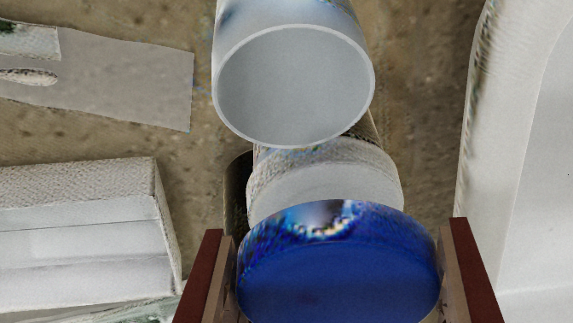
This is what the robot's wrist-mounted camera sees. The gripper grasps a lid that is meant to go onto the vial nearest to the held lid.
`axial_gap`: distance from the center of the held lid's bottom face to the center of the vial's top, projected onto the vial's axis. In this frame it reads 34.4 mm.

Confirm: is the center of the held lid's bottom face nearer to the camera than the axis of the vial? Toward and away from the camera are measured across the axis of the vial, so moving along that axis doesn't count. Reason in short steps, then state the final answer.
Leading end at (336, 259), vial at (294, 93)
Gap along the axis ≈ 34.4 mm
Pushed straight on, it lands at (317, 138)
Its miss has a component of 48.6 px further from the camera
Scale that way ≈ 3.14 px/mm
Offset = 48.6 / 3.14 = 15.5 mm
So: No

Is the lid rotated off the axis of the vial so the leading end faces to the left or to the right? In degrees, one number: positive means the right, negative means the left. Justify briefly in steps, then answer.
Leading end at (336, 259)
10 mm back along its center line: (338, 303)
If it were straight, that would be at (343, 302)
The difference has a component of 5.3 px to the left
At about 5.17 px/mm, that's 5.3 / 5.17 = 1.0 mm
Its rear end leans asin(1.0 / 10) = 6° that way, so its leading end points to the right
So: +6
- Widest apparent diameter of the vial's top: 165 px
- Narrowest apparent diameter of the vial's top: 123 px
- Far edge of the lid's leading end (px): (343, 308)
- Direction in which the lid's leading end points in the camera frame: [-0.01, -0.74, 0.67]
